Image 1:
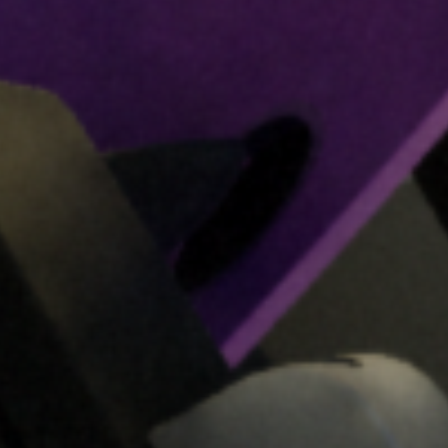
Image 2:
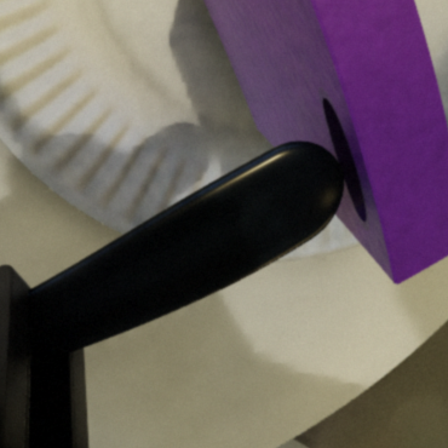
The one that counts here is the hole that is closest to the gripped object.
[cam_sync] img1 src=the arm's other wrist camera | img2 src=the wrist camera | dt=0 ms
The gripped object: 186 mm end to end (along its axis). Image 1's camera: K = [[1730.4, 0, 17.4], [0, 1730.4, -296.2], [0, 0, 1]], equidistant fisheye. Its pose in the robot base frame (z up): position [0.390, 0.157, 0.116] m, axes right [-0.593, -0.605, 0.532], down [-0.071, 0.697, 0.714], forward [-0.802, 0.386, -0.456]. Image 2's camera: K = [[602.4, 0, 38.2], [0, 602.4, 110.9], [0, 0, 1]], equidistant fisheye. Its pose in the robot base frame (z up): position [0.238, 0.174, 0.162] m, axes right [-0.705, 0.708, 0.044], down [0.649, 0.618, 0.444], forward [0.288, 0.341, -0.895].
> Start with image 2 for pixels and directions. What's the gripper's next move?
Swing the gripped object's tail end 5° up in the image, pivoting on its leading end. Move the gripped object 2 mm toward the camera. Then slide it straight in.
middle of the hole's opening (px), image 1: (224, 210)
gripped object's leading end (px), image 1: (205, 207)
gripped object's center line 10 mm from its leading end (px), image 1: (173, 213)
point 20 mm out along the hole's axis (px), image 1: (167, 208)
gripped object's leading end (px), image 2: (339, 166)
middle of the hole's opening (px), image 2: (346, 162)
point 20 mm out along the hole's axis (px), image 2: (243, 214)
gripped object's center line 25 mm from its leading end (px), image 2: (216, 239)
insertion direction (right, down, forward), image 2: [0.89, -0.42, -0.17]
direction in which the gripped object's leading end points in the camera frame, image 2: [0.85, -0.50, -0.16]
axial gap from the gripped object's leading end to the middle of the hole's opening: 1 mm
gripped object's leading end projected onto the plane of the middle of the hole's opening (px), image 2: (343, 164)
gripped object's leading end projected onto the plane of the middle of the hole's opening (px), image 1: (207, 207)
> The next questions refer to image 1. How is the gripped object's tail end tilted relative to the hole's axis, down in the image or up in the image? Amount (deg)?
4° down
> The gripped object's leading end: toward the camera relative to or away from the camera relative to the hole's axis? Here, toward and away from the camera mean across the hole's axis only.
away
